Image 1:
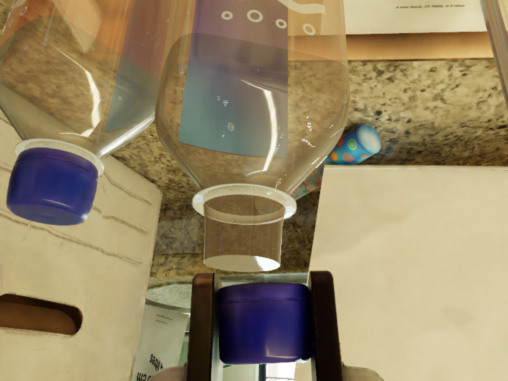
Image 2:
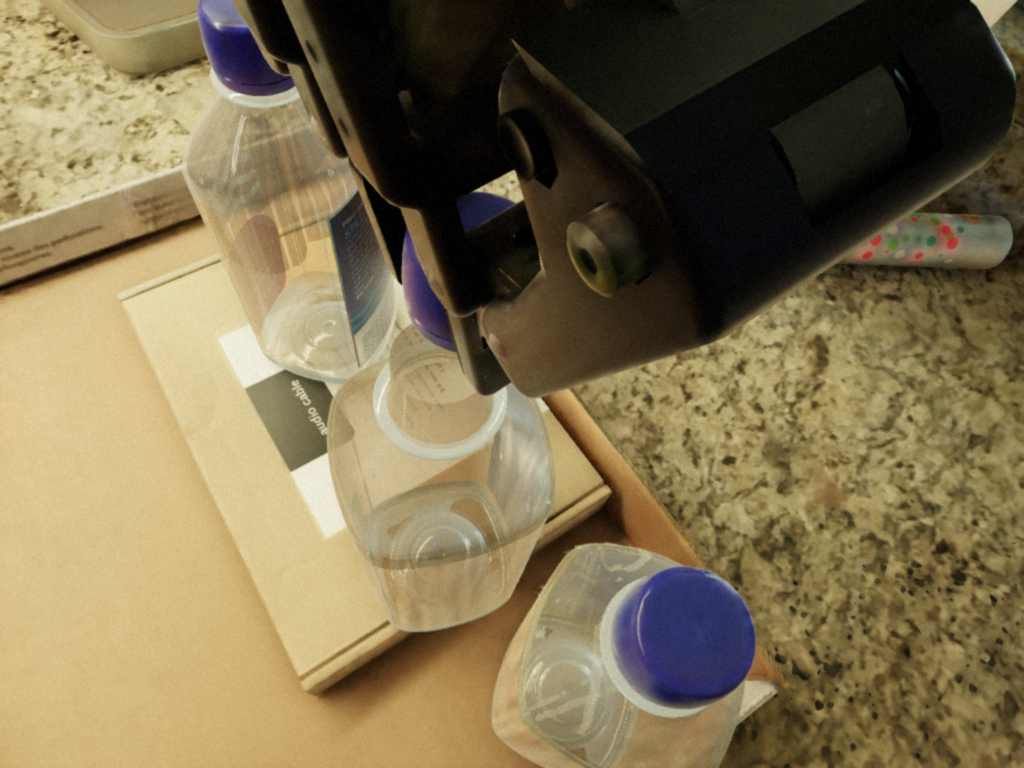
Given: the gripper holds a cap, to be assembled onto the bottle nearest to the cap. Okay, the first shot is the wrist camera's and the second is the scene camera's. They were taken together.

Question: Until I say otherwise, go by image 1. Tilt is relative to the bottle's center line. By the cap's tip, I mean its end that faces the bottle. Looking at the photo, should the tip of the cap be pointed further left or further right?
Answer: It should be pointed further right.

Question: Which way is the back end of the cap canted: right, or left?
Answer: It's canted right.

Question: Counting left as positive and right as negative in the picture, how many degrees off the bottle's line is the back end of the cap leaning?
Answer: -4°

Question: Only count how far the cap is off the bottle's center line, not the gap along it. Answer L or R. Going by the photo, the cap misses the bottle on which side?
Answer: R

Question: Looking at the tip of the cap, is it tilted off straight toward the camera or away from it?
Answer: Toward

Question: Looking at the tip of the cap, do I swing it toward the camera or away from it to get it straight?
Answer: Away

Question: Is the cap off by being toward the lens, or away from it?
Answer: Away from the lens, 11.3 mm.

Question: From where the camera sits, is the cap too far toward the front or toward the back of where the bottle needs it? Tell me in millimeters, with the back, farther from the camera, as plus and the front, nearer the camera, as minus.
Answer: +11.3 mm

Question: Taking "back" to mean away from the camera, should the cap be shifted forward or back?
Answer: forward
